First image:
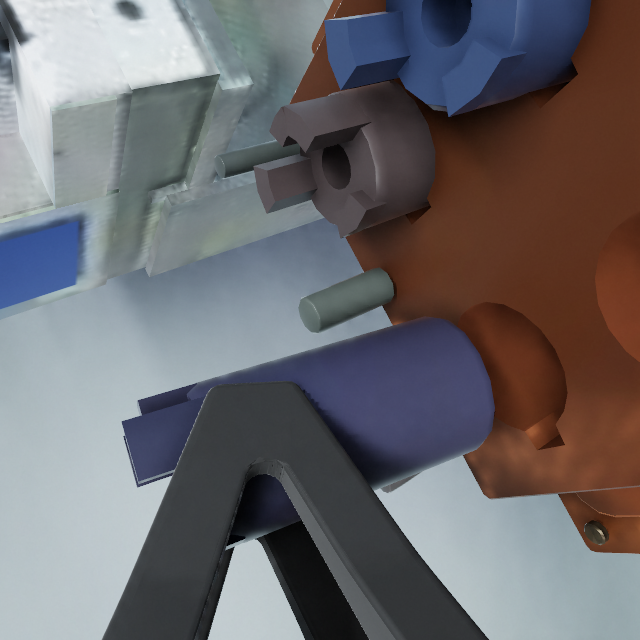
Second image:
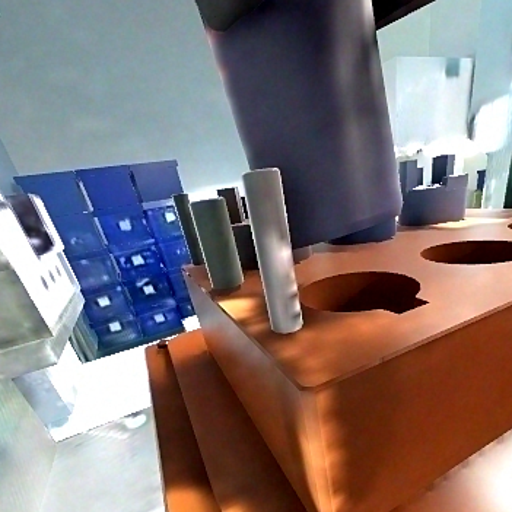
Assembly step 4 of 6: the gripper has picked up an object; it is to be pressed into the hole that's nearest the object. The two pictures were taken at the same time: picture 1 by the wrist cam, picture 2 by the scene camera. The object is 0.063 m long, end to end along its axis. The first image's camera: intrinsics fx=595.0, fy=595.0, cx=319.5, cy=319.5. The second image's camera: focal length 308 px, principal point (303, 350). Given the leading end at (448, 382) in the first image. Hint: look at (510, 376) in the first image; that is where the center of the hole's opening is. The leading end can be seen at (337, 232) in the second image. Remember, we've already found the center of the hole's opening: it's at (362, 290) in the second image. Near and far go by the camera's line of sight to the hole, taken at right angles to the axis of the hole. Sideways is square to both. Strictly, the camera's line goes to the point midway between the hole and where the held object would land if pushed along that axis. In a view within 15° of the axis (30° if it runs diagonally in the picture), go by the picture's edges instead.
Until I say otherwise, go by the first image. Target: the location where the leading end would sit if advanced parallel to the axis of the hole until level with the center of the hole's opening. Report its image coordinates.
(492, 357)

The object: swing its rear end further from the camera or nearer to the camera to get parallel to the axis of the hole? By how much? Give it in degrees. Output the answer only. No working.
4.6° nearer

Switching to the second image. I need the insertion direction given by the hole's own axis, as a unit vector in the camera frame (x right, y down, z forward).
[0.14, 0.87, 0.48]

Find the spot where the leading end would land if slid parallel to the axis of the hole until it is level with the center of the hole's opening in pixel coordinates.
(342, 288)

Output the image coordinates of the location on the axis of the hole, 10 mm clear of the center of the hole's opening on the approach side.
(360, 247)

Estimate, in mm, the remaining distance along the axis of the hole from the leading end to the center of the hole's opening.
13.2 mm

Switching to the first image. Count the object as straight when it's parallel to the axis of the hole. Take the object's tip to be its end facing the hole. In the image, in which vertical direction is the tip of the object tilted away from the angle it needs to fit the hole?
Down

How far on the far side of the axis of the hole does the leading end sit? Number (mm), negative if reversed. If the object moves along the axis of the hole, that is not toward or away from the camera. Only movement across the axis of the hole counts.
1.6

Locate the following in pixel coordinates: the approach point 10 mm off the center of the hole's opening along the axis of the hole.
(478, 396)

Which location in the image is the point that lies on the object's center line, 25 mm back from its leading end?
(339, 419)

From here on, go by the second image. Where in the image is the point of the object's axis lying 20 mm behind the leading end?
(313, 131)
